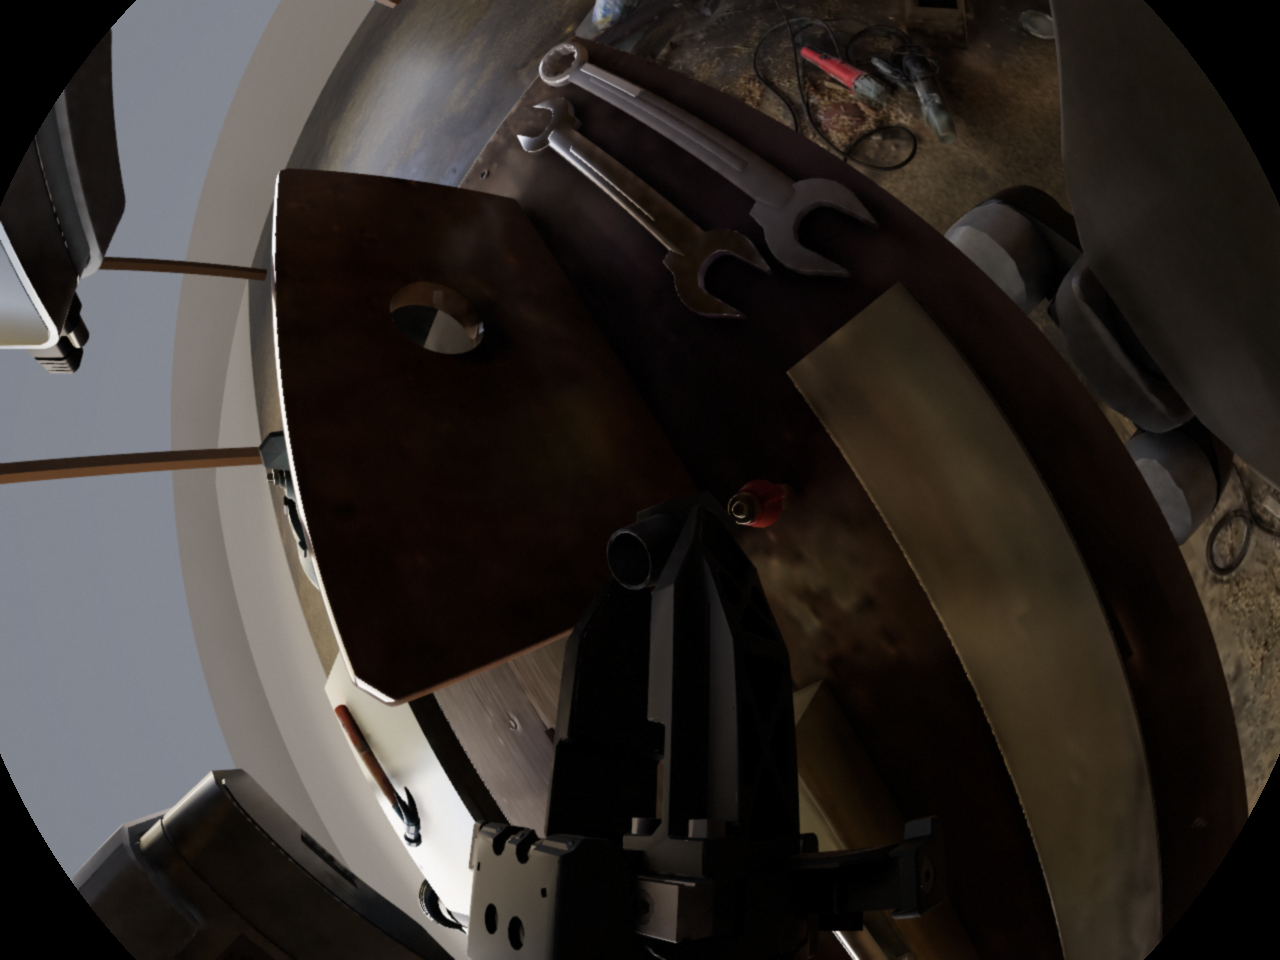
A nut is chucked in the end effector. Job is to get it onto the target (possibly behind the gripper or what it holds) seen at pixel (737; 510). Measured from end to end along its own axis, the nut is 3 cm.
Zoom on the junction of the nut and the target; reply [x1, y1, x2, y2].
[610, 400, 810, 600]
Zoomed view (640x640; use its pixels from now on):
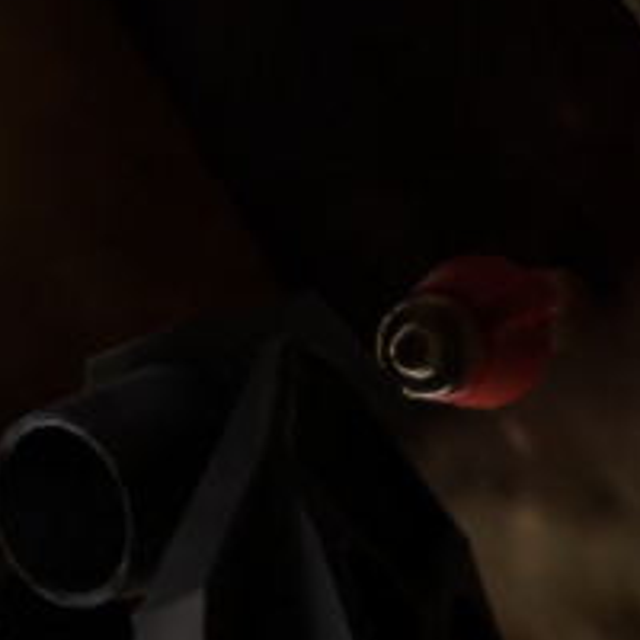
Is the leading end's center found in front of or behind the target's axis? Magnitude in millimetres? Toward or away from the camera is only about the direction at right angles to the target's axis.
in front, 2.3 mm
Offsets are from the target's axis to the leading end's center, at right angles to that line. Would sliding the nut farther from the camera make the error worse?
No
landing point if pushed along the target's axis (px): [438, 378]
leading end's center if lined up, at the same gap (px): [260, 398]
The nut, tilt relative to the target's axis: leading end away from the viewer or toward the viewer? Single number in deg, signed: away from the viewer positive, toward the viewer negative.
-7.4
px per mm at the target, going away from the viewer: 8.5
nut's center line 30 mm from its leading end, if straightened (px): [97, 497]
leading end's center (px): [294, 429]
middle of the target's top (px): [409, 352]
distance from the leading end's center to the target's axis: 4.2 mm
